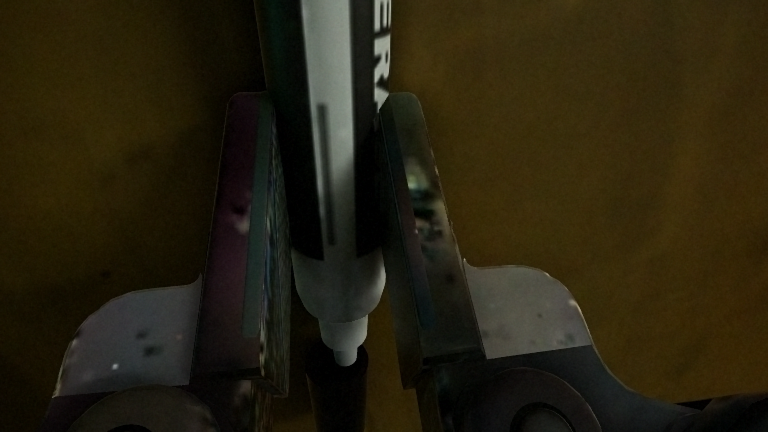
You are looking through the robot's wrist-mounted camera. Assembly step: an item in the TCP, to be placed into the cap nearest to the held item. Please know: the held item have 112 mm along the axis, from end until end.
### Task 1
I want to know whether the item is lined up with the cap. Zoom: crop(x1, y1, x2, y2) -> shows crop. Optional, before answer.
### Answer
crop(260, 250, 430, 420)
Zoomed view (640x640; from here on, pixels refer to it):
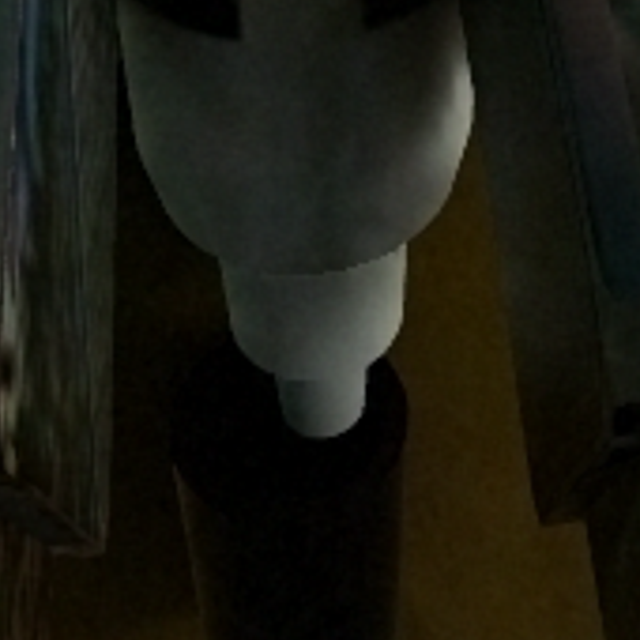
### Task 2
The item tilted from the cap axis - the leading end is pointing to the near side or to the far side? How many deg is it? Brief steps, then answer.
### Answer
If it were straight, the item would be seen about 37° from end-on
It's seen about 37° from end-on
Its back end leans 37 - 37 = 0°
=> 0°
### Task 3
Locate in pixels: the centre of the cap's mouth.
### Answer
[289, 417]
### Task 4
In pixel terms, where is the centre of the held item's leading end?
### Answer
[322, 401]
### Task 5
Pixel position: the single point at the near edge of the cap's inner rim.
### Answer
[293, 504]
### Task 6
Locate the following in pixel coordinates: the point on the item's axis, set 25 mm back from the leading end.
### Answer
[304, 92]
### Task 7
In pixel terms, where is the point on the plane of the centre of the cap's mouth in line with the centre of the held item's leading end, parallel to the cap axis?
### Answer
[323, 411]
